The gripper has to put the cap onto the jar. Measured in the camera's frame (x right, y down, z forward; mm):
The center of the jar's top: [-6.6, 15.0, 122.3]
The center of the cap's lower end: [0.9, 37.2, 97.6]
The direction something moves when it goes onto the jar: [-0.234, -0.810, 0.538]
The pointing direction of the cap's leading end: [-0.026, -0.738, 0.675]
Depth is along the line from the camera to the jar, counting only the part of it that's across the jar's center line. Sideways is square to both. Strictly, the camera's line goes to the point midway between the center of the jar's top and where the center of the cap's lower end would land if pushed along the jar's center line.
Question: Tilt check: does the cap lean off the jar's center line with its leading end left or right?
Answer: right
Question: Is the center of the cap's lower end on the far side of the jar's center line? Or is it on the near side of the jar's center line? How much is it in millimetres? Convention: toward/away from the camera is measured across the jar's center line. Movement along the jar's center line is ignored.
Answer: 8.3 mm to the near side
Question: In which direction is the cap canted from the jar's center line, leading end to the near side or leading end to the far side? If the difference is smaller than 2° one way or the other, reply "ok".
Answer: far side
